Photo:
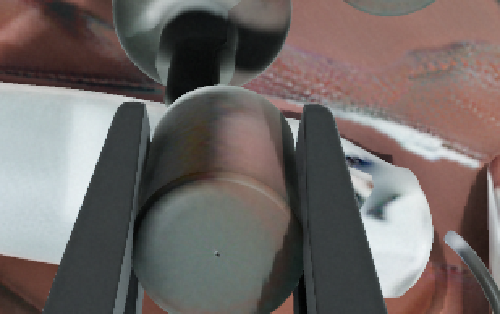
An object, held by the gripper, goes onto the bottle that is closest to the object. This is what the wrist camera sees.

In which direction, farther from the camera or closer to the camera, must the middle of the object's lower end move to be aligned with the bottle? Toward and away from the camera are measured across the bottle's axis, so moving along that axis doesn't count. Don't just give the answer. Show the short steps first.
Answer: Leading end at (223, 150), bottle at (191, 99)
Gap along the axis ≈ 21.3 mm
Pushed straight on, it lands at (227, 76)
Its miss has a component of 26.4 px closer to the camera
Scale that way ≈ 5.23 px/mm
Offset = 26.4 / 5.23 = 5.0 mm
Answer: Farther
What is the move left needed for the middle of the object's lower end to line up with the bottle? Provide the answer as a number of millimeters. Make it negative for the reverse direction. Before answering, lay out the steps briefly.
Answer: Leading end at (223, 150), bottle at (191, 99)
Gap along the axis ≈ 21.3 mm
Pushed straight on, it lands at (227, 76)
Its miss has a component of 34.2 px right
Scale that way ≈ 6.06 px/mm
Offset = 34.2 / 6.06 = 5.6 mm
Answer: 5.6
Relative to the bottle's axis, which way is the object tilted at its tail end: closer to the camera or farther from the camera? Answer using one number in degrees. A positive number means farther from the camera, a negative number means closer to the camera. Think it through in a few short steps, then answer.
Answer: If it were straight, the object would be seen about 34° from end-on
It's seen about 25° from end-on
Its tail end leans 34 - 25 = 9° closer to the camera, so its leading end points farther from the camera
Answer: -9
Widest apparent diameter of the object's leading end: 144 px
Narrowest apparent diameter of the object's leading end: 130 px
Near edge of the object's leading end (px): (229, 83)
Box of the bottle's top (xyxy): [164, 76, 218, 122]
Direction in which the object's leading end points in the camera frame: [0.07, -0.29, 0.95]
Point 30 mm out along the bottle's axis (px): (177, 212)
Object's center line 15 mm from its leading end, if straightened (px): (219, 215)
